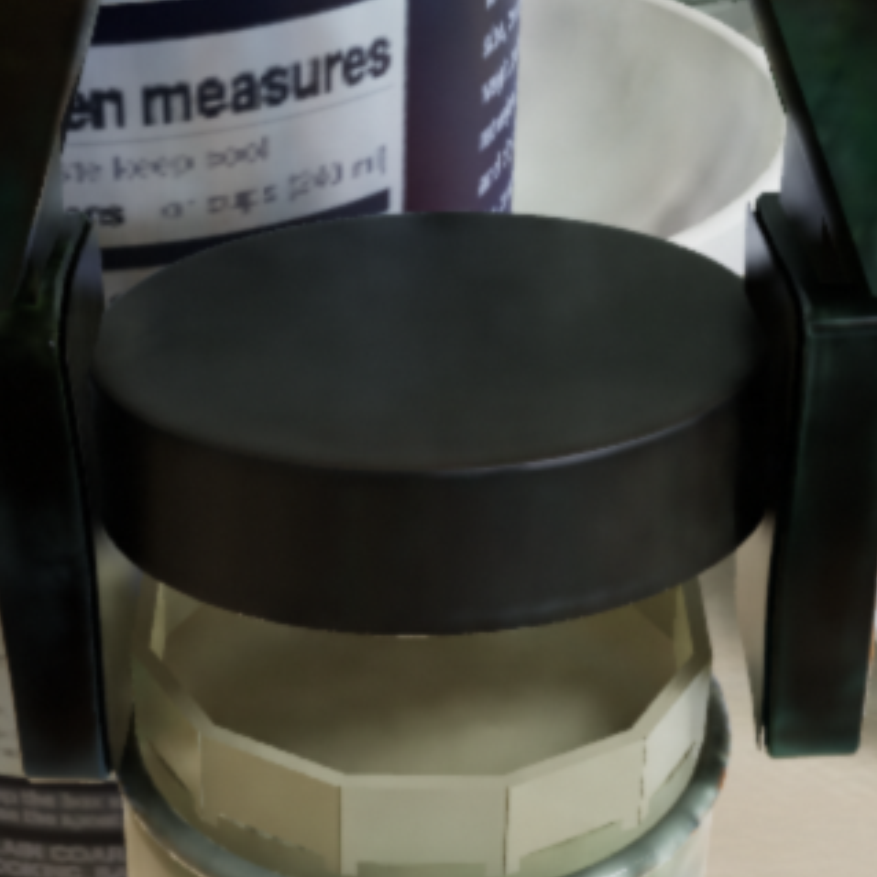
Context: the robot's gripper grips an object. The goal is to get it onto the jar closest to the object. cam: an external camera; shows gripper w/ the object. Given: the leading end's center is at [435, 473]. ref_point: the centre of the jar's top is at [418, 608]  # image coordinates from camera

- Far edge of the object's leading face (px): [439, 345]
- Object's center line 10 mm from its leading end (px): [431, 347]
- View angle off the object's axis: 65°
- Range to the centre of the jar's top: 18.1 cm
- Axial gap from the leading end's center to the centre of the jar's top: 10.3 mm
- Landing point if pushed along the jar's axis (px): [432, 588]
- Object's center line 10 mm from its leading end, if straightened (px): [438, 354]
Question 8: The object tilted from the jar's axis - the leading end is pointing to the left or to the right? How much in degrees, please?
Right, 3°
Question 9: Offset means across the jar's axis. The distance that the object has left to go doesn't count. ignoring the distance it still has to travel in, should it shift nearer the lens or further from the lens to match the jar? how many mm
nearer the lens, 2.7 mm
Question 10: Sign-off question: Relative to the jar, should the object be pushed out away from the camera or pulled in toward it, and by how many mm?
In toward the camera, 2.7 mm
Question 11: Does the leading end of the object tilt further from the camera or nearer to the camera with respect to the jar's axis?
Nearer
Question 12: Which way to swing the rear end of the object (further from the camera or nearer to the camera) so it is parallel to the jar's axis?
Nearer
